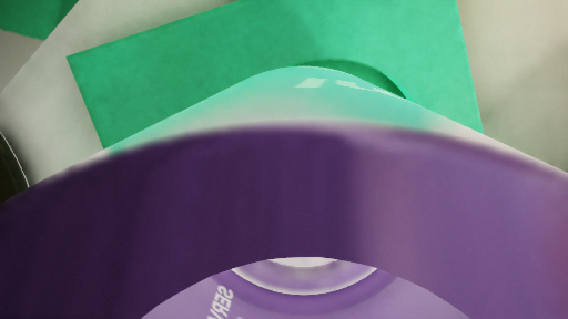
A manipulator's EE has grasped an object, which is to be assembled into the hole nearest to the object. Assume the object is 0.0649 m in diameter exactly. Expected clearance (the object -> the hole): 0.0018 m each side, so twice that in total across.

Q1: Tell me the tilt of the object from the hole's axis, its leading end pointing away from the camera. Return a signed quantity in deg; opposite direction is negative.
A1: 3.0
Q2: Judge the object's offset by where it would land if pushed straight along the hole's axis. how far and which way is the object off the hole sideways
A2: 8.0 mm left
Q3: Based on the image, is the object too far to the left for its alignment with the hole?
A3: Yes
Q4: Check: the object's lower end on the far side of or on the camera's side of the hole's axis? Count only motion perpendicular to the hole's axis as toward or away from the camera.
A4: camera's side
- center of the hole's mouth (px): [326, 164]
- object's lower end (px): [302, 187]
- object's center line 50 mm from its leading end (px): [303, 265]
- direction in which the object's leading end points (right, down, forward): [0.03, -0.21, 0.98]
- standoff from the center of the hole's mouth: 29.5 mm
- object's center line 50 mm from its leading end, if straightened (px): [306, 279]
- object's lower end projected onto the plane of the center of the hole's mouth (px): [301, 158]
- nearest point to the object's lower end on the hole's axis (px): [333, 194]
